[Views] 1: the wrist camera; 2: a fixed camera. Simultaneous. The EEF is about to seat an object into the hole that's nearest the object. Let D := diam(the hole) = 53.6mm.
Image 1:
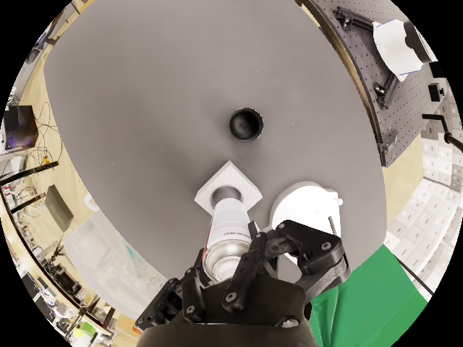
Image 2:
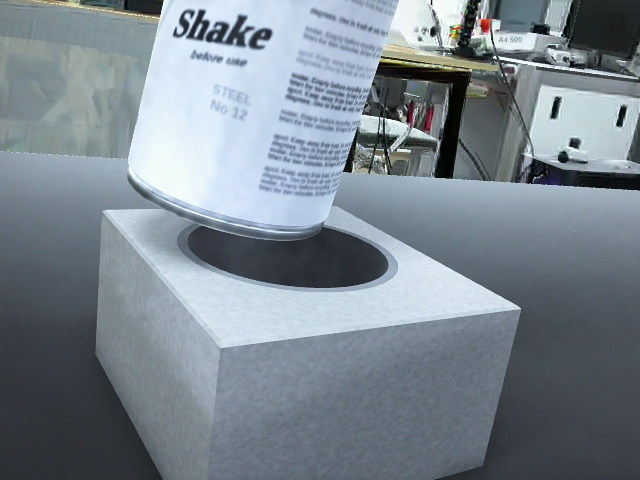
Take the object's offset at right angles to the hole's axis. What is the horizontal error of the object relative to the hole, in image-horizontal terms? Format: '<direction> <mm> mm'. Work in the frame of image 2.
left 18 mm
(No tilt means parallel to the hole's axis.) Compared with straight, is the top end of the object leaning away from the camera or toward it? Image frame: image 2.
Toward
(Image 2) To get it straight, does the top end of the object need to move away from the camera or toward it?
Away
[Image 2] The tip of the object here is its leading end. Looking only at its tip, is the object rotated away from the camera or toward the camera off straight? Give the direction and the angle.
Away from the camera, 2°
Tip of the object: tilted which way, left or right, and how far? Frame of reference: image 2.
9° to the left
